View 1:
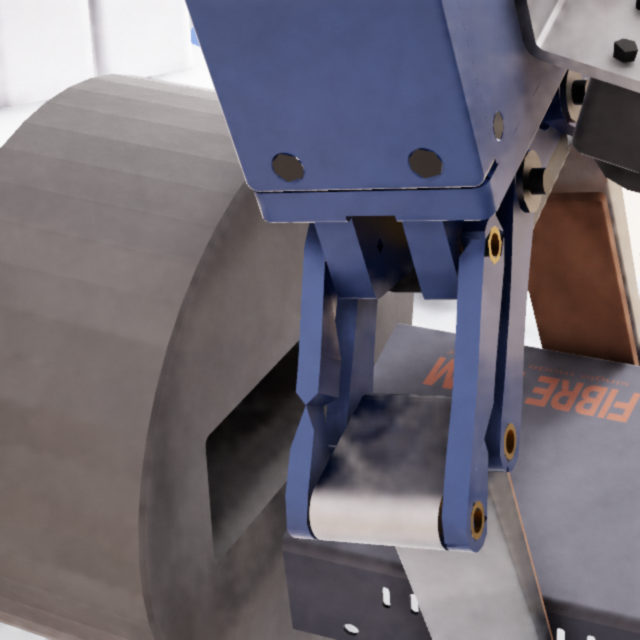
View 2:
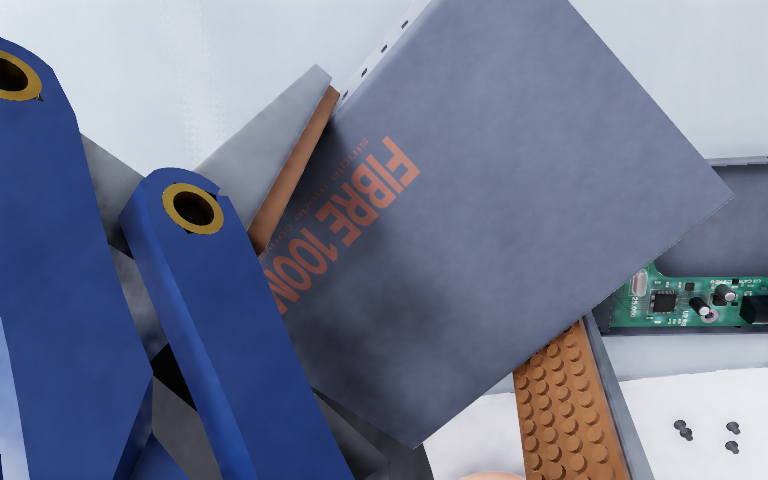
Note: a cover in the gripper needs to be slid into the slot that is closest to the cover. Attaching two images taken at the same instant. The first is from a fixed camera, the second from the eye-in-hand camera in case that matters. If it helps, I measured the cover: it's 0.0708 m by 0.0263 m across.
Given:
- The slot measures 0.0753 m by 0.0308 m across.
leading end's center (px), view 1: (348, 467)
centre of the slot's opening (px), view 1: (298, 405)
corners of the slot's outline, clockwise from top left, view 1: (372, 262), (374, 377), (214, 566), (204, 439)
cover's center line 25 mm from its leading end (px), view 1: (459, 490)
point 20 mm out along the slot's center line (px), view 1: (384, 427)
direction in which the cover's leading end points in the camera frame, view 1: [-0.93, -0.17, 0.33]
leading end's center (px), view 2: (312, 348)
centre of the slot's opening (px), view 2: (280, 415)
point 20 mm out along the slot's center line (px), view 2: (338, 370)
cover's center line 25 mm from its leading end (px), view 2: (375, 286)
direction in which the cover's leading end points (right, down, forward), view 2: [-0.67, 0.67, 0.32]
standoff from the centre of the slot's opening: 9.9 mm
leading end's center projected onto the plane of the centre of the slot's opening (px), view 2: (287, 368)
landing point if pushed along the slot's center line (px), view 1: (307, 456)

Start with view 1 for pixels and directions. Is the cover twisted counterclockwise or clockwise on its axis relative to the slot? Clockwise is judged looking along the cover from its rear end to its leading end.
counterclockwise

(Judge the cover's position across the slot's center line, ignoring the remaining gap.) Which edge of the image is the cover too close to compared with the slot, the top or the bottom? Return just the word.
bottom

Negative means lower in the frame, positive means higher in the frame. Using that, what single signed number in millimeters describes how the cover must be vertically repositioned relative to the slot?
+10.0 mm

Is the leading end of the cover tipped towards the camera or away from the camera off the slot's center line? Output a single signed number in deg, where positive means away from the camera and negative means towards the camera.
-4.1

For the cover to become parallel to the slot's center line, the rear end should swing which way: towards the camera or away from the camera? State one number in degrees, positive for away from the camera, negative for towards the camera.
-4.1

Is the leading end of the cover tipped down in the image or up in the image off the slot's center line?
down

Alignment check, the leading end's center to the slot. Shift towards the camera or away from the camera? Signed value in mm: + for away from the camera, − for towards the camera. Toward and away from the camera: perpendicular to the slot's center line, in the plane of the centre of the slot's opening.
-12.0

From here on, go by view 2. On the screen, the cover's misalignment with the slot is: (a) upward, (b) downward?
(a) upward

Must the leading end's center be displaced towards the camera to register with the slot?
yes

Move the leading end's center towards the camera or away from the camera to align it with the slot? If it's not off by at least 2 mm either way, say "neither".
towards

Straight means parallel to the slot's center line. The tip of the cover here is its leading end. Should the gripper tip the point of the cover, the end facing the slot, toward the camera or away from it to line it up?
Toward the camera

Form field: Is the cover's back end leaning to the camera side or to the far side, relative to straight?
The back end leans 1.6° to the camera side.
